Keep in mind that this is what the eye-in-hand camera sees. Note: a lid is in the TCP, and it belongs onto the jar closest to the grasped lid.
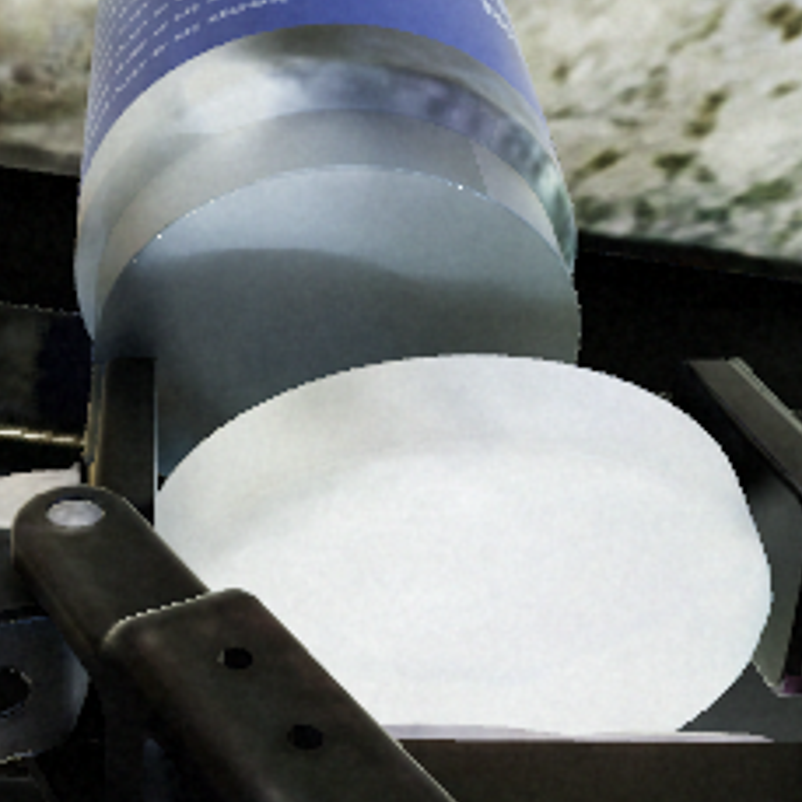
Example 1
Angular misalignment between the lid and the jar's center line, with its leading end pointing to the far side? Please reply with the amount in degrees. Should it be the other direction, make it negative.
-1
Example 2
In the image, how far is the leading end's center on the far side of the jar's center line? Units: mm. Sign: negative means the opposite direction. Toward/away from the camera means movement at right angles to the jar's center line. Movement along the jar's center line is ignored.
+11
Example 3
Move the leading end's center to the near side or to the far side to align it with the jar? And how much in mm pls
11 mm to the near side
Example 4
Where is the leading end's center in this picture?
(432, 562)
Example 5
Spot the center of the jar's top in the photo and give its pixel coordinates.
(333, 366)
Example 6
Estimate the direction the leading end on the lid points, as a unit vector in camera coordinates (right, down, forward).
[0.03, -0.66, 0.75]
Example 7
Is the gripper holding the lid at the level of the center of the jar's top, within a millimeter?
No
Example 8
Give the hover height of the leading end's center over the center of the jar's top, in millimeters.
22
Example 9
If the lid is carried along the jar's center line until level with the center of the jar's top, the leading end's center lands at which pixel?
(405, 418)
